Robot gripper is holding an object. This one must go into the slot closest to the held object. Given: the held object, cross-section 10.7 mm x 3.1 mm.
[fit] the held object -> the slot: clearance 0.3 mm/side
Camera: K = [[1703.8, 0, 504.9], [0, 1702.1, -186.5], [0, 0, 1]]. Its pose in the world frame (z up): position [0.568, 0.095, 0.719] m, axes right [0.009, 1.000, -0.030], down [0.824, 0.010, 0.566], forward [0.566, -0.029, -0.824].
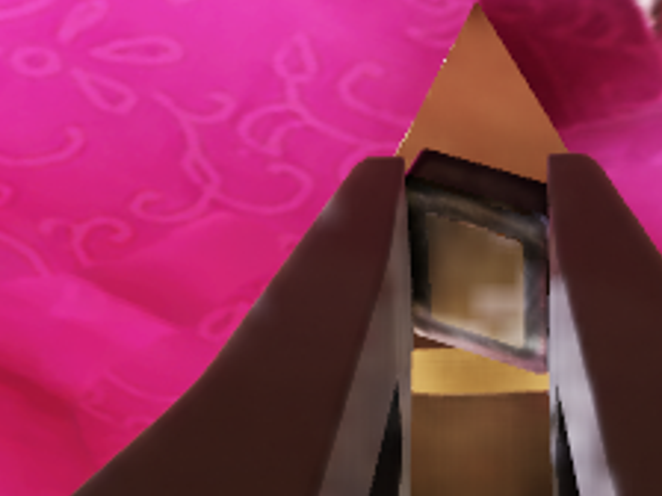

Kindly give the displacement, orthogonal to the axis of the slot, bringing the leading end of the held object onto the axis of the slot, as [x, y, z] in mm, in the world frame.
[0.0, 0.3, 0.7]
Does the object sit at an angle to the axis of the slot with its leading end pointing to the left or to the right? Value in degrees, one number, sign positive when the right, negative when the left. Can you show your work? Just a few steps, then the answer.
Leading end at [486, 341]
10 mm back along its center line: [484, 242]
If it were straight, that would be at [485, 245]
The difference has a component of 1.1 px to the left
At about 14.85 px/mm, that's 1.1 / 14.85 = 0.1 mm
Its tail end leans asin(0.1 / 10) = 1° that way, so its leading end points to the right
So: 1
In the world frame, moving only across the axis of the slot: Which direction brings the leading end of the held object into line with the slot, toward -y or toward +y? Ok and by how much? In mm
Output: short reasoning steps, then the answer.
Move to the right ≈ 0.2 mm, along [0.00, 1.00, -0.05]
Move further from the camera ≈ -0.7 mm, along [0.00, -0.05, -1.00]
y: 0.2 × 1.0 + -0.7 × -0.05 = 0.2 mm
So: +y, 0.2 mm
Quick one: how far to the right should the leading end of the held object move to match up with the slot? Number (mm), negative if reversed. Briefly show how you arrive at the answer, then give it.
Leading end at [486, 341], slot at [490, 369]
Gap along the axis ≈ 2.2 mm
Pushed straight in, it lands at [486, 361]
Its miss has a component of 3.0 px to the left
Scale that way ≈ 14.05 px/mm
Offset = 3.0 / 14.05 = 0.2 mm
So: 0.2
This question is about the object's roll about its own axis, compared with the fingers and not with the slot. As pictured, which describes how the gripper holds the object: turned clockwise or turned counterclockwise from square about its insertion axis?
It's held turned clockwise from square.
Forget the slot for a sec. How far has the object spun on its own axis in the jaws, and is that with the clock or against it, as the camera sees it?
23 degrees with the clock
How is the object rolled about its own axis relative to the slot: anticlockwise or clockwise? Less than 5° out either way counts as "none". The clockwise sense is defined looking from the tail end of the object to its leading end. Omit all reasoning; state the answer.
clockwise
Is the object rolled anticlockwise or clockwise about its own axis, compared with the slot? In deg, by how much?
clockwise, 25°
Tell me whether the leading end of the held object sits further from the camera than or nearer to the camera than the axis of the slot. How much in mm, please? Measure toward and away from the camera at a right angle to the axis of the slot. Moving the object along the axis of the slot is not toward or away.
further, 0.7 mm
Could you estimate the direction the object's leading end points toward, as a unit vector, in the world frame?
[1.00, 0.00, 0.02]
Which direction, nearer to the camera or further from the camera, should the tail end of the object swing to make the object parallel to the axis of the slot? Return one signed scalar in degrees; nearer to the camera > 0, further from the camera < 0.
1
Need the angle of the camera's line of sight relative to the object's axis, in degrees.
40°
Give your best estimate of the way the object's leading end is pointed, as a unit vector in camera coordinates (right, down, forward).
[0.01, 0.84, 0.55]
